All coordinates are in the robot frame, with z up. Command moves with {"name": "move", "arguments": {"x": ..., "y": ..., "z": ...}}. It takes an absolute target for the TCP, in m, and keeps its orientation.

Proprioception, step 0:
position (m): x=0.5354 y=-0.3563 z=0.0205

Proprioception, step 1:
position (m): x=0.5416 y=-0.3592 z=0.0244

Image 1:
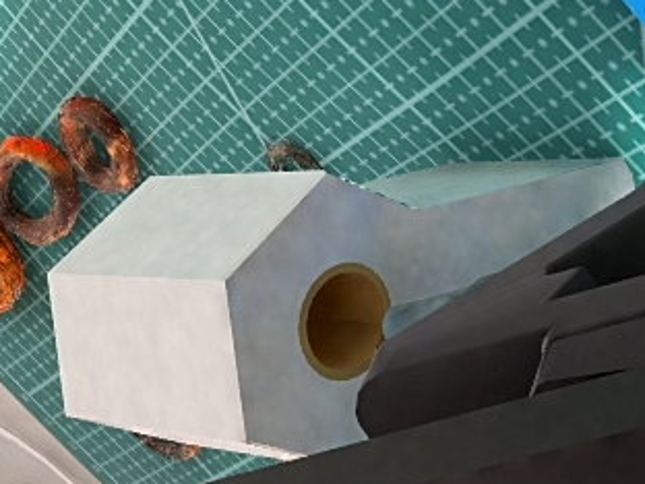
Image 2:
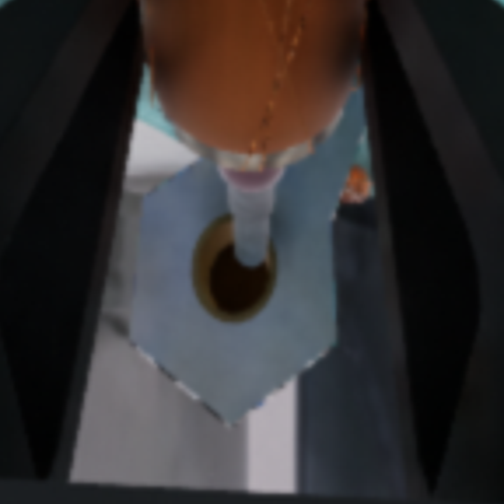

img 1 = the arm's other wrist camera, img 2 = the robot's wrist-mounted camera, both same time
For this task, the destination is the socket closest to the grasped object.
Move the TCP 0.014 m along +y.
{"name": "move", "arguments": {"x": 0.5416, "y": -0.3452, "z": 0.0244}}
